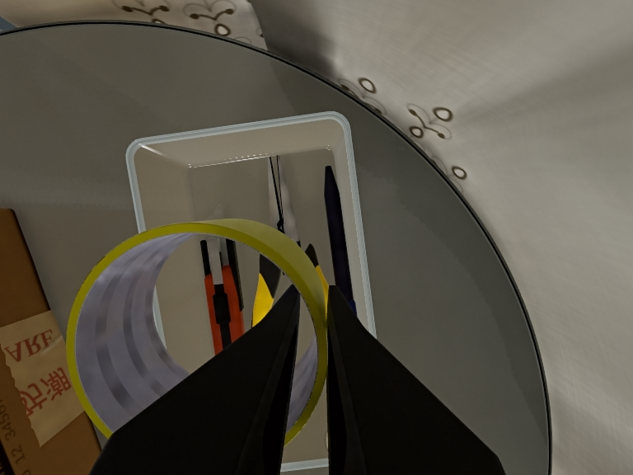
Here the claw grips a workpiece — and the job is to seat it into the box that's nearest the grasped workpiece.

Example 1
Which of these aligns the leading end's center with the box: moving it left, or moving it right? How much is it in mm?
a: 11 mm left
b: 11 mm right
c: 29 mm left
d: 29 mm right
b
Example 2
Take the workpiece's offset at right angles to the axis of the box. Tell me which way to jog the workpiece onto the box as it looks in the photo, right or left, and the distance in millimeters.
Right, 11 millimeters
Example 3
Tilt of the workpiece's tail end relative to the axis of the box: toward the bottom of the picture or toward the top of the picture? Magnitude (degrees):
1.1 degrees down
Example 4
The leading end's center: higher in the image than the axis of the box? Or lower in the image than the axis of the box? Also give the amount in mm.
1 mm lower
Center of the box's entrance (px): [260, 305]
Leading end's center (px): [235, 308]
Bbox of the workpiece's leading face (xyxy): [145, 219, 324, 393]
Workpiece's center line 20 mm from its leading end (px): [221, 324]
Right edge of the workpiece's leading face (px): [325, 309]
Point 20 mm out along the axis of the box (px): [251, 319]
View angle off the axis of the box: 19.5 degrees
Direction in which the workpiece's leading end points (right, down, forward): [0.01, -0.09, 1.00]
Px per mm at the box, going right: 2.1
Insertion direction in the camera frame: [0.01, -0.07, 1.00]
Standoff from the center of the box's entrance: 3 mm
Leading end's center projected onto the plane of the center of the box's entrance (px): [236, 307]
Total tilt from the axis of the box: 1.1 degrees
